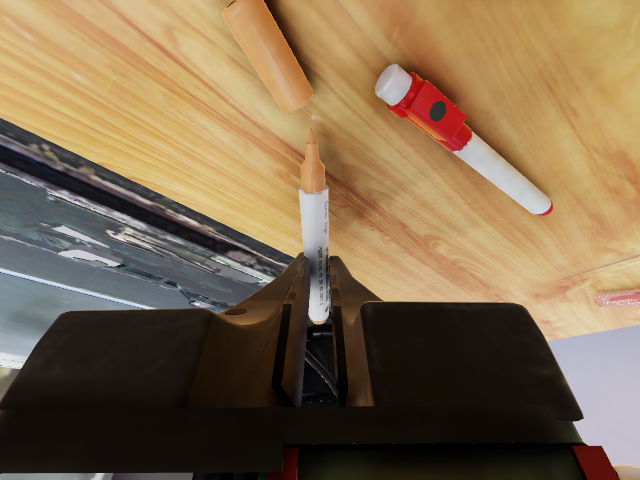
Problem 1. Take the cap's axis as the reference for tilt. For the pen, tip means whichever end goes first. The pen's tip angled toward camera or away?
away
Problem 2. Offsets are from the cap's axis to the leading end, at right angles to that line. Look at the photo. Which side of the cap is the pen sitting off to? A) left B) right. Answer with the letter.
A
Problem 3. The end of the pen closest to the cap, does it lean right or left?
It leans right.
